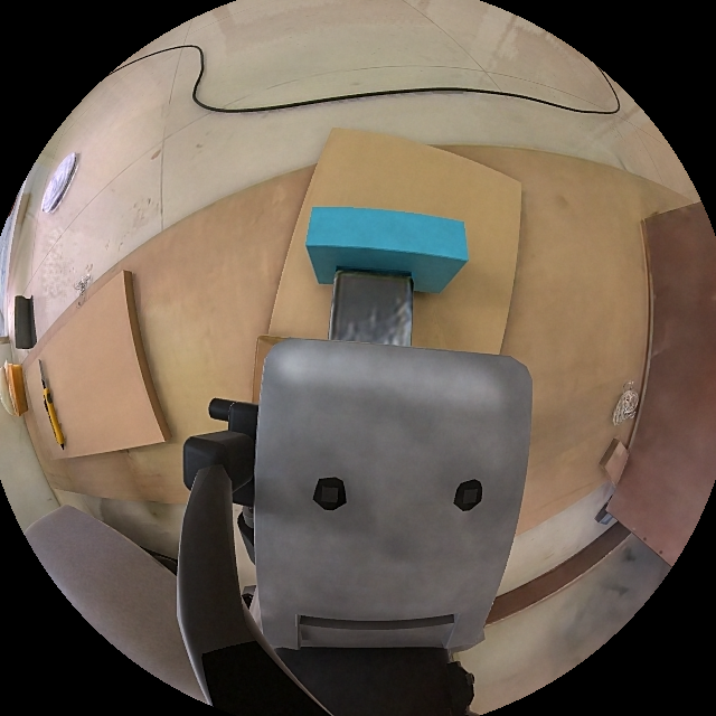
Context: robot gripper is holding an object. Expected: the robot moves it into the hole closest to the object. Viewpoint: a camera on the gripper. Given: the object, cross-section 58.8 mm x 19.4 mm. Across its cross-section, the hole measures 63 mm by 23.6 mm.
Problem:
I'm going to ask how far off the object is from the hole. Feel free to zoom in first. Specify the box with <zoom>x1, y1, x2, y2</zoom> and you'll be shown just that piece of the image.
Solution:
<zoom>300, 220, 470, 390</zoom>
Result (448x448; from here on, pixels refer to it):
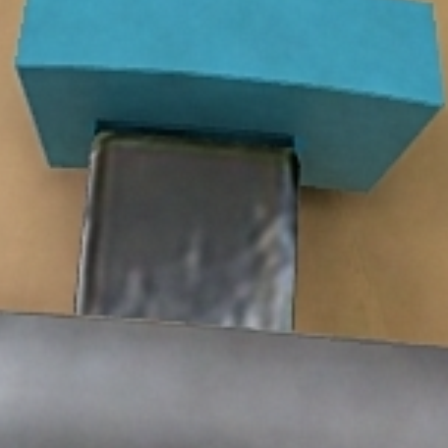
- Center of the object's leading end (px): [195, 148]
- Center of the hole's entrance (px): [196, 143]
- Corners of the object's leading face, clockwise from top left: [96, 129], [298, 147], [286, 168], [100, 151]
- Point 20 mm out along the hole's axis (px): [193, 205]
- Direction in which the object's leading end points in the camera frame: [0.08, -0.99, 0.07]
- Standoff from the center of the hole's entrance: 3 mm
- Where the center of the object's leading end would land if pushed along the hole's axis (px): [196, 137]
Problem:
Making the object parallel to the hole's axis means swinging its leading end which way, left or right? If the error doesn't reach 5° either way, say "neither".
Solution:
neither
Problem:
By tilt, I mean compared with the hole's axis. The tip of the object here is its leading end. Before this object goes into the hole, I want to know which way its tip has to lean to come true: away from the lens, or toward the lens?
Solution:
Away from the lens
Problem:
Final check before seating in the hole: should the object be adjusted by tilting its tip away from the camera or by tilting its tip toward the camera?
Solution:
It should be adjusted by tilting its tip 3.1° away from the camera.
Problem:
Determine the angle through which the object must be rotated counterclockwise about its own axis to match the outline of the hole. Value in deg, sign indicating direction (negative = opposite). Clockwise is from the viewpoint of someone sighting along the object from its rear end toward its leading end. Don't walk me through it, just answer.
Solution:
0.0
